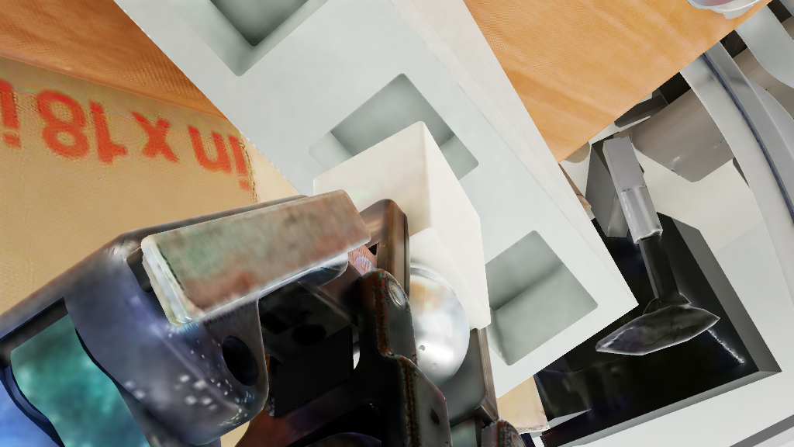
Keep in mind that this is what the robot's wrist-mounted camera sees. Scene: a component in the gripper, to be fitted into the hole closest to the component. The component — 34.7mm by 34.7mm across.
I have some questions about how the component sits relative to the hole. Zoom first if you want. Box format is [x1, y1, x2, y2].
[230, 0, 610, 380]
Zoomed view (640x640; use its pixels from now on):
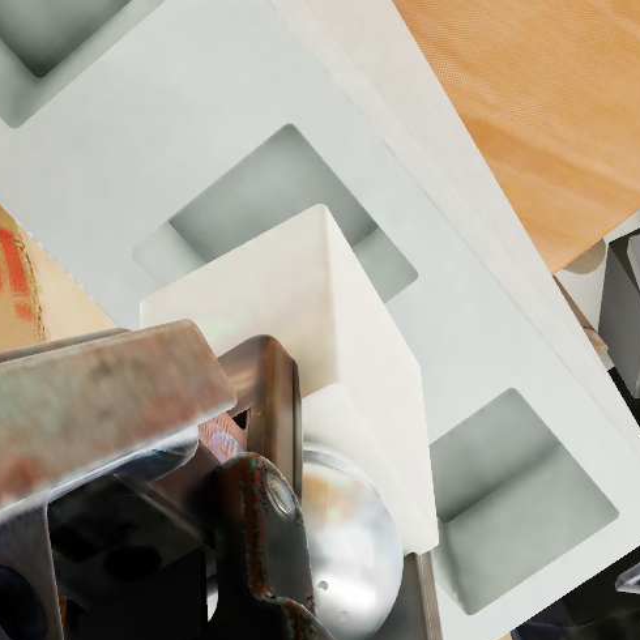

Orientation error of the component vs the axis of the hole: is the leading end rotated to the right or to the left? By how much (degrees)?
Right, 0.4°

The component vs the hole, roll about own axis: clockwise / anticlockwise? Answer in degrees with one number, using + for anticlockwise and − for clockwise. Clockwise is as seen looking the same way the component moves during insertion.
-9.8

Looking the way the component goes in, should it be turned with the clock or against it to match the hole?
Against it

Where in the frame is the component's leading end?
(281, 334)

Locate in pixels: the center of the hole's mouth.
(275, 264)

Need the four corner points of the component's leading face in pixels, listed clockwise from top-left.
(137, 300), (322, 198), (421, 368), (244, 459)

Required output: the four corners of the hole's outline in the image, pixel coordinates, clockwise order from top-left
(127, 252), (290, 120), (421, 276), (261, 396)

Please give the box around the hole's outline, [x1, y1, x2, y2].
[127, 120, 421, 396]

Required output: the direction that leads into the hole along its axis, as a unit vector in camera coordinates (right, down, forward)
[-0.03, -0.43, 0.90]

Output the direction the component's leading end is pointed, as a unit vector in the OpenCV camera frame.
[-0.03, -0.44, 0.90]

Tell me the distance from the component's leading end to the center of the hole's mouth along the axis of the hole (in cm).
3.33 cm

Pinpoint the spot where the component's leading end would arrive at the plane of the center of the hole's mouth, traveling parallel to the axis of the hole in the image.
(275, 262)

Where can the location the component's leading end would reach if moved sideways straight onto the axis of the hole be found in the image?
(281, 336)
